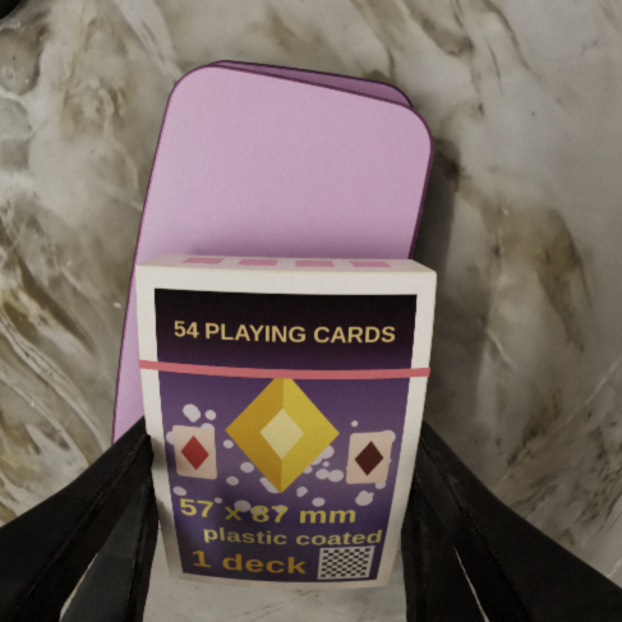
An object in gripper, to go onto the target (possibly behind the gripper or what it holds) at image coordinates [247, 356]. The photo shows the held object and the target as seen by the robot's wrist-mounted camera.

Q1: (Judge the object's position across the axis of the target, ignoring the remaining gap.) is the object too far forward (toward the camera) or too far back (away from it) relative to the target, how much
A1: too far back, 16 mm

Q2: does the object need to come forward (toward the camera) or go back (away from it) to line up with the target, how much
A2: forward, 16 mm

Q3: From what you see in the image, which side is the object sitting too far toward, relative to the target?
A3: The right

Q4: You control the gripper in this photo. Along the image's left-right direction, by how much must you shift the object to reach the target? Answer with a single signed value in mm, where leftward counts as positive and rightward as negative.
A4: +13 mm

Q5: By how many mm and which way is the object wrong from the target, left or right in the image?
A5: 13 mm right

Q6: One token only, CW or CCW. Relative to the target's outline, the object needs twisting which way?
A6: CW

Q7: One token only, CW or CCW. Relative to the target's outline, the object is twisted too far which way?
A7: CCW

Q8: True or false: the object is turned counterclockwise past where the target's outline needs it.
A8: True
